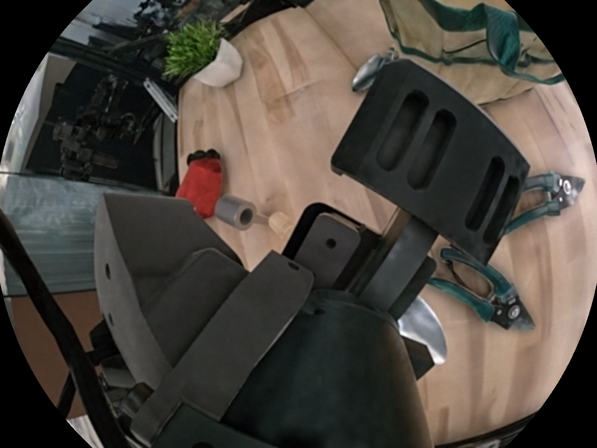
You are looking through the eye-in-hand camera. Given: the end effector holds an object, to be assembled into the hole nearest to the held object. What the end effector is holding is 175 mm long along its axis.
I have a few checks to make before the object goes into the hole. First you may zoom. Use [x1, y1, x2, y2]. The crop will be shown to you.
[210, 170, 310, 270]
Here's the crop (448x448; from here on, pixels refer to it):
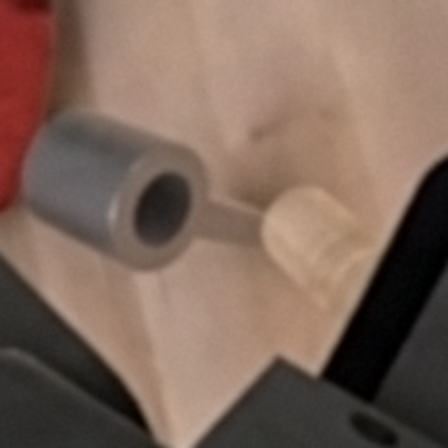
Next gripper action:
Swing the object's rear end 15° toward the top of the picture and 11° further from the camera, pivoting on its leading end. Move the object 9.2 mm toward the bottom of the picture and 1.2 mm nearer to the camera. Then guide it straight in.
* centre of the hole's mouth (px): (163, 209)
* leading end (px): (289, 216)
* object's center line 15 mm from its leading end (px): (331, 254)
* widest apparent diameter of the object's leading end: 73 px
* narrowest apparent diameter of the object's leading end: 49 px
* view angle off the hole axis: 49°
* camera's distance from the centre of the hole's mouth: 20.7 cm
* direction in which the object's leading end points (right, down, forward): [-0.62, -0.51, 0.60]
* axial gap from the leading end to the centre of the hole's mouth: 30.4 mm
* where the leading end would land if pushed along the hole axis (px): (183, 172)
